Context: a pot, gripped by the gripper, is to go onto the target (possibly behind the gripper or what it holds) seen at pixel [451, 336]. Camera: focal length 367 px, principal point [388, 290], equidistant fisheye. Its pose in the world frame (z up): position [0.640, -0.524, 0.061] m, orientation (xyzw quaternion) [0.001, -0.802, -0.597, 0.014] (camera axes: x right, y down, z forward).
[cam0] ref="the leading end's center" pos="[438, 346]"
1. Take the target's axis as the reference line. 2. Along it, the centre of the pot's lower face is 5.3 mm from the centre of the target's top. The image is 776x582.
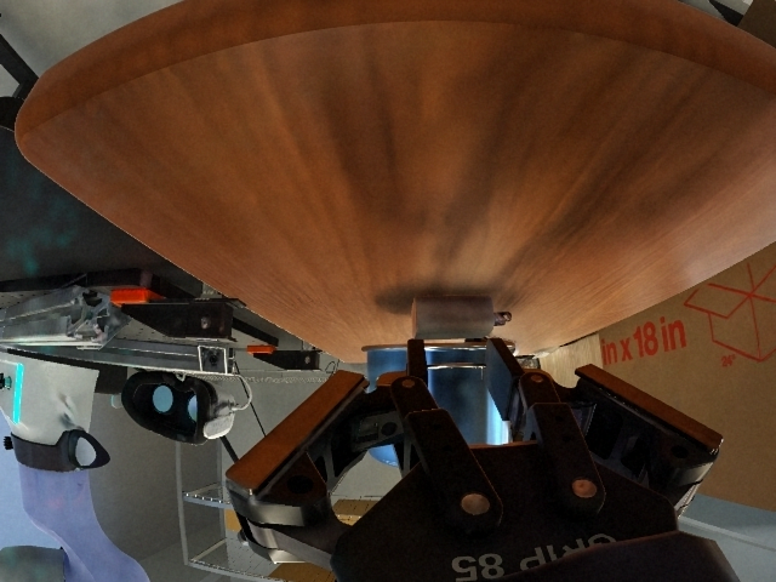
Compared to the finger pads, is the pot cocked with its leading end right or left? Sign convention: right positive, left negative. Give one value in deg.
-1
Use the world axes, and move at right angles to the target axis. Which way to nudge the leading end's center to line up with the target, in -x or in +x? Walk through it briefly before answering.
Move right ≈ 8.7 mm, along [-0.98, -0.18, 0.00]
Move away from the camera ≈ -1.7 mm, along [-0.18, 0.98, 0.00]
x: 8.7 × -0.98 + -1.7 × -0.18 = -8.2 mm
Final answer: -x
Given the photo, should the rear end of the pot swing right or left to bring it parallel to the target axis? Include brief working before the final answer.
Leading end at [438, 346]
30 mm back along its center line: [438, 393]
If it were straight, that would be at [440, 393]
The difference has a component of 1.6 px left
At about 1.6 px/mm, that's 1.6 / 1.6 = 1.0 mm
Its rear end leans asin(1.0 / 30) = 2° that way, so its leading end points right
Final answer: Right
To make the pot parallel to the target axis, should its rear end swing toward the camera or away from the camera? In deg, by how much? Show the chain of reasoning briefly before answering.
If it were straight, the pot would be seen about 82° from end-on
It's seen about 88° from end-on
Its rear end leans 88 - 82 = 6° away from the camera, so its leading end points toward the camera
Final answer: 6° toward
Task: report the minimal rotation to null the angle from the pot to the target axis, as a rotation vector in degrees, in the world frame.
[6, -1, 0]
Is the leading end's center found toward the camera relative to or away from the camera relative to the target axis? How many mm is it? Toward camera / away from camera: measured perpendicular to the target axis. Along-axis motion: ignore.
Unclear from this view: somewhere between 6.0 mm toward and 14.0 mm away. A closer look or another angle would help.
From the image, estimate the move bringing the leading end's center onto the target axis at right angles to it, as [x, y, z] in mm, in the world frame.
[-8.2, -3.2, 0.0]
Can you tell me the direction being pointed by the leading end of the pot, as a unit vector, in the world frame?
[-0.02, -0.10, -0.99]
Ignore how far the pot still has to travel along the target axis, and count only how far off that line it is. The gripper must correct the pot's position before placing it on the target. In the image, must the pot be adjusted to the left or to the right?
To the right
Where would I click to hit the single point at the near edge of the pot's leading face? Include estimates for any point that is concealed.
[435, 342]
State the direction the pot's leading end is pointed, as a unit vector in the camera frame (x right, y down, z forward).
[0.00, -0.98, 0.19]
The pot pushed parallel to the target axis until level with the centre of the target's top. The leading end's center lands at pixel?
[437, 337]
